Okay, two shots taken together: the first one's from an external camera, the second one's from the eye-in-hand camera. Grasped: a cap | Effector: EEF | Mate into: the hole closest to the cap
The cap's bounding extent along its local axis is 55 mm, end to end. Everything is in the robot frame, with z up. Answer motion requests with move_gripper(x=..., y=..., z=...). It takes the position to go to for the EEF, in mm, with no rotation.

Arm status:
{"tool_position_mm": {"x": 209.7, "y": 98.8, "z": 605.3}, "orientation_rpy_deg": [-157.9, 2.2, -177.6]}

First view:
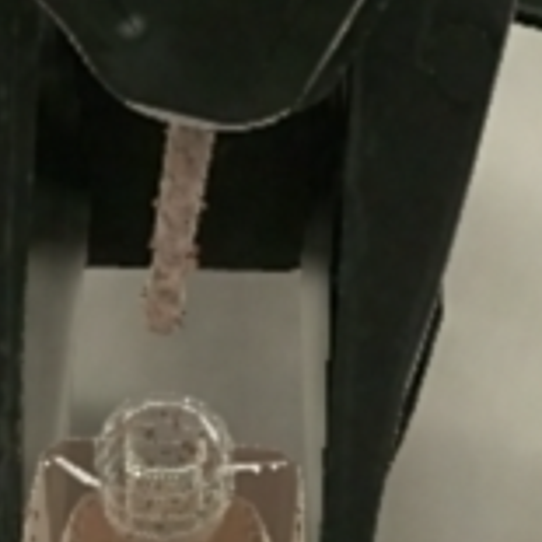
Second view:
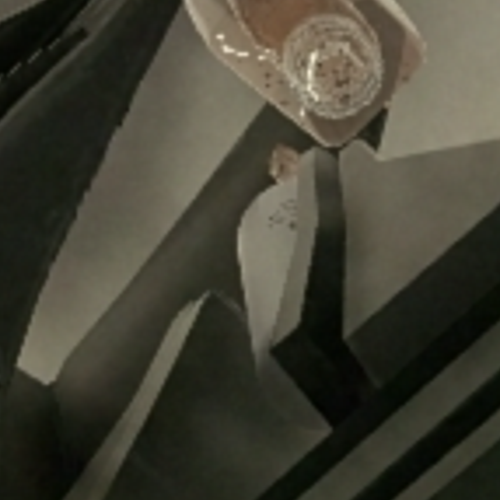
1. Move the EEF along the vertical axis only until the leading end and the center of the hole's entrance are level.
move_gripper(x=209.7, y=98.8, z=604.3)

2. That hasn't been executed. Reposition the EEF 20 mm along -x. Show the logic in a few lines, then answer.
Now at {"x": 209.7, "y": 98.8, "z": 605.3}
Move by {"x": -20.0, "y": 0.0, "z": 0.0}
x: 209.7 - 20.0 = 189.7
y: 98.8 + 0.0 = 98.8
z: 605.3 + 0.0 = 605.3
=> move_gripper(x=189.7, y=98.8, z=605.3)
